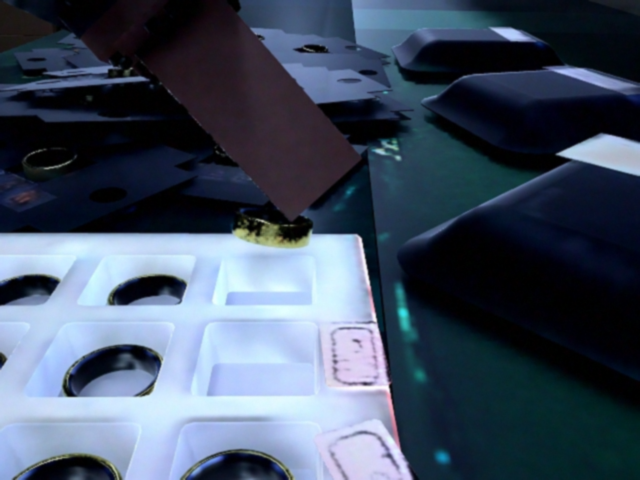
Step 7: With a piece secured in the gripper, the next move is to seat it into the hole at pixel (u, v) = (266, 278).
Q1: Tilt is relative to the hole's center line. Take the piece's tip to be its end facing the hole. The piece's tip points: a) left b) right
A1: a
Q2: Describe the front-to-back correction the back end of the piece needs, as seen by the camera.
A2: Leaning toward the camera
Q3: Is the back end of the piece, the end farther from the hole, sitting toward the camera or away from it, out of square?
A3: Away from it
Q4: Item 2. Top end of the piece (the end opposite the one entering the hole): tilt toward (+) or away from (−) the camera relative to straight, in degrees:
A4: -14°
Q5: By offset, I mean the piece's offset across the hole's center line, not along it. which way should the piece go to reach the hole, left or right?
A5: left
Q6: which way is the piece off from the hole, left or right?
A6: right
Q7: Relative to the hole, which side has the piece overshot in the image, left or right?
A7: Right
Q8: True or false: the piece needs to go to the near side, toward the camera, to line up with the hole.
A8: True
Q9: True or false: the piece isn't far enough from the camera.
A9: False
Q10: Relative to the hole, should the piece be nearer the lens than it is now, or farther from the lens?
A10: Nearer
